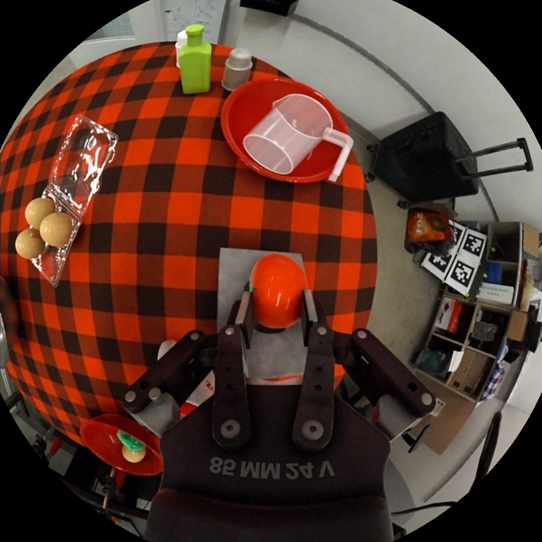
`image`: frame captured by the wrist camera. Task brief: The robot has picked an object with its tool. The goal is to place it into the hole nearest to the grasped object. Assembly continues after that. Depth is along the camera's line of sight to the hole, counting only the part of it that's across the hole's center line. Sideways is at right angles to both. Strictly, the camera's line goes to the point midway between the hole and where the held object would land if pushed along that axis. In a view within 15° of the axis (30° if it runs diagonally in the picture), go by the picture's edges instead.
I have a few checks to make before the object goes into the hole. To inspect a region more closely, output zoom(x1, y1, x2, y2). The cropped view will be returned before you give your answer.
zoom(210, 230, 330, 350)
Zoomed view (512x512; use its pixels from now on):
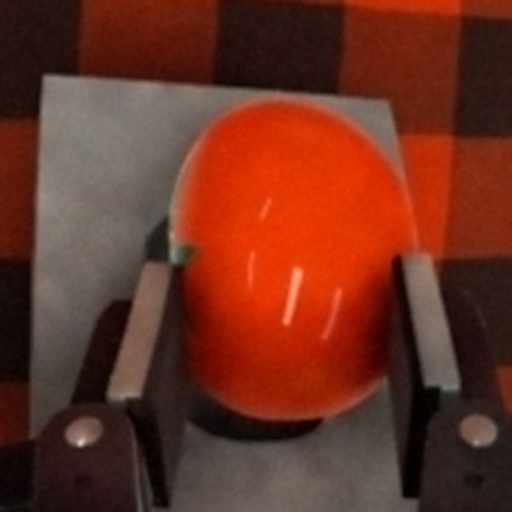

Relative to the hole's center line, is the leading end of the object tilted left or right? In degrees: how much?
right, 7 degrees

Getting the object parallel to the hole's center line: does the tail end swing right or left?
right
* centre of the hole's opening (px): [257, 291]
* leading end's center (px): [288, 263]
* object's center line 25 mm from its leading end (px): [311, 190]
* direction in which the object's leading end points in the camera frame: [-0.12, 0.55, 0.82]
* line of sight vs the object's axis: 29 degrees
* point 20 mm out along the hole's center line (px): [284, 245]
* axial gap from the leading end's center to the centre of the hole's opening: 15.6 mm
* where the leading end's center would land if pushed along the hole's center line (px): [266, 298]
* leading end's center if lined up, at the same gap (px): [278, 256]
